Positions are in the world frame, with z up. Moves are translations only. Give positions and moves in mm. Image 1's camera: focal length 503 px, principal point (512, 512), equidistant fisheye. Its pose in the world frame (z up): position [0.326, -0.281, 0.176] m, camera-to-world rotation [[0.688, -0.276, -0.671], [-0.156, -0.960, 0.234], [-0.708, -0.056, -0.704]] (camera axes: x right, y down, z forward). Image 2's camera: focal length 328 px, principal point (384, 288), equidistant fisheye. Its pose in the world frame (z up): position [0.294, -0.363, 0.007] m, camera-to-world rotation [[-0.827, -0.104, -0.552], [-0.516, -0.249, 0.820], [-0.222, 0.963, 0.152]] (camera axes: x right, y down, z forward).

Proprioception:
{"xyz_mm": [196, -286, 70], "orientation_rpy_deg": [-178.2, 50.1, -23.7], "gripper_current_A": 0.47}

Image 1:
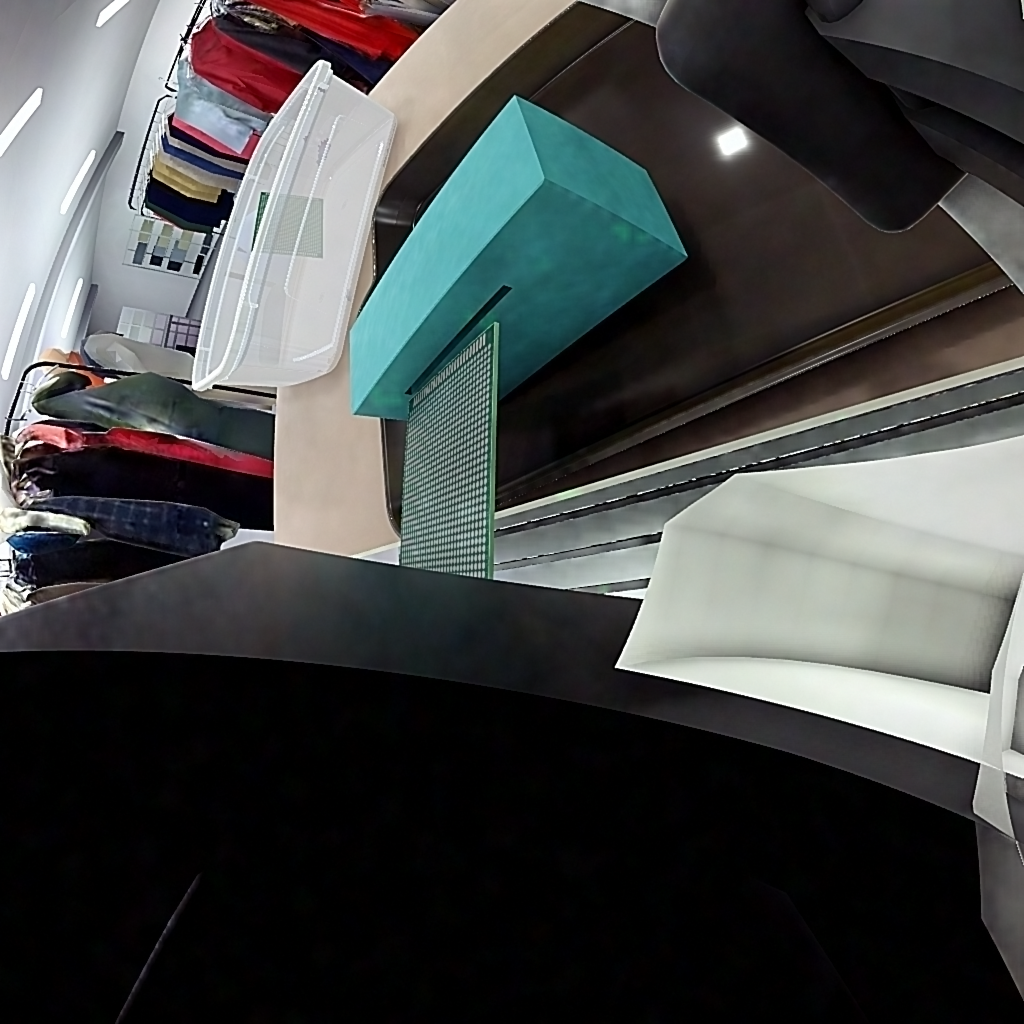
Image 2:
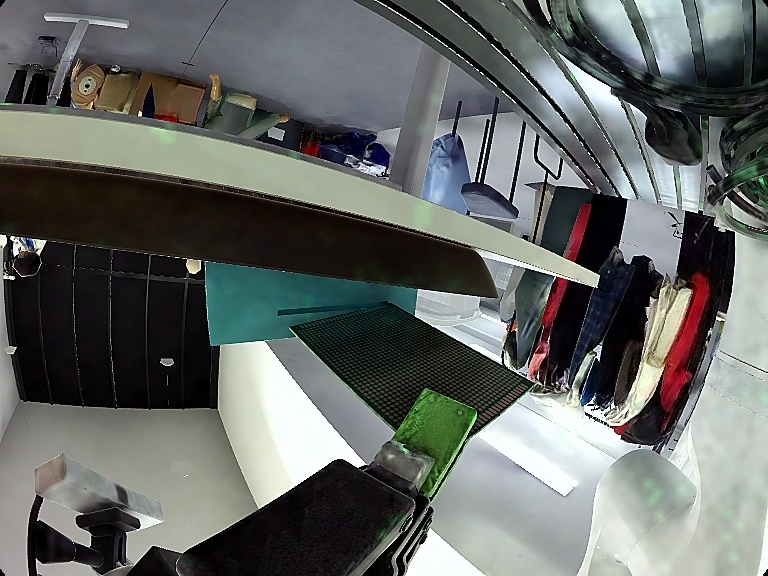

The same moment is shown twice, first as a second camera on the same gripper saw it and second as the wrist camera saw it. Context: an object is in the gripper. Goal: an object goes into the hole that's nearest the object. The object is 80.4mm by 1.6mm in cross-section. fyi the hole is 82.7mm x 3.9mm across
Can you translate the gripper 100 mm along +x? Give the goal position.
[296, -286, 70]
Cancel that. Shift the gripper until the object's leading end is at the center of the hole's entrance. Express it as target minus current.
[2, 9, -2]
